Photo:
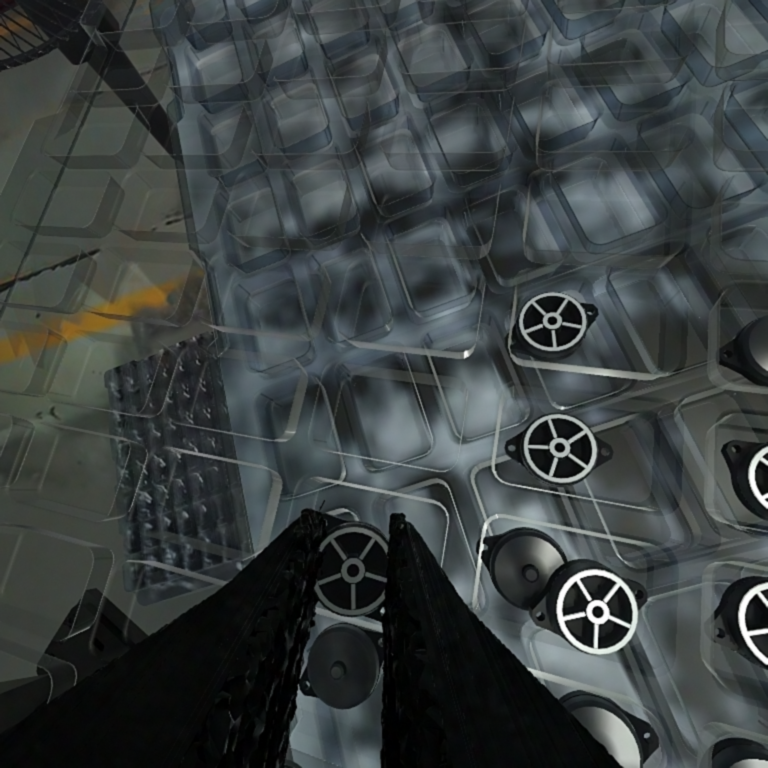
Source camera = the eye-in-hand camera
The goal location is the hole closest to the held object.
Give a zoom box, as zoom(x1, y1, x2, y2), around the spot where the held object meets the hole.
zoom(220, 420, 530, 730)
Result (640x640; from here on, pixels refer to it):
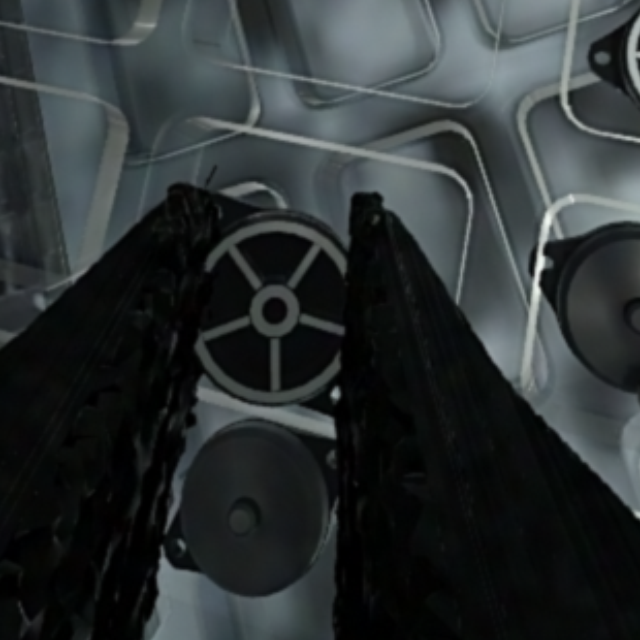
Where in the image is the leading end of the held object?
[275, 298]
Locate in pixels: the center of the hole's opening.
[295, 244]
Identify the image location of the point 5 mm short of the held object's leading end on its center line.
[275, 307]
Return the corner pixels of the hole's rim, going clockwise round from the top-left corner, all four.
[167, 107], [480, 169], [444, 404], [118, 316]
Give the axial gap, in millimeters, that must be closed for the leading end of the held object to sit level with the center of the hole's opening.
13.6 mm
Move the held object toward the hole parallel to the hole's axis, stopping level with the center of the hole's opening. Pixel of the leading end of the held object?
[306, 286]
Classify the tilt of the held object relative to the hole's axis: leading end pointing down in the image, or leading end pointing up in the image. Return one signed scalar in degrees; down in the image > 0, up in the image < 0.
-8
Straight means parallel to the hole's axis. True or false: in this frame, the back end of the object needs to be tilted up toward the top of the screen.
True
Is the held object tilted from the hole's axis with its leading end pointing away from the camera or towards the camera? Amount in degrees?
14° away
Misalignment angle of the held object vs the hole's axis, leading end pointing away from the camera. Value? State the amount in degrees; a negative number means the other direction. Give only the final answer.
14
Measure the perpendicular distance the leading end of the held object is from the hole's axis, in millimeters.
5.1
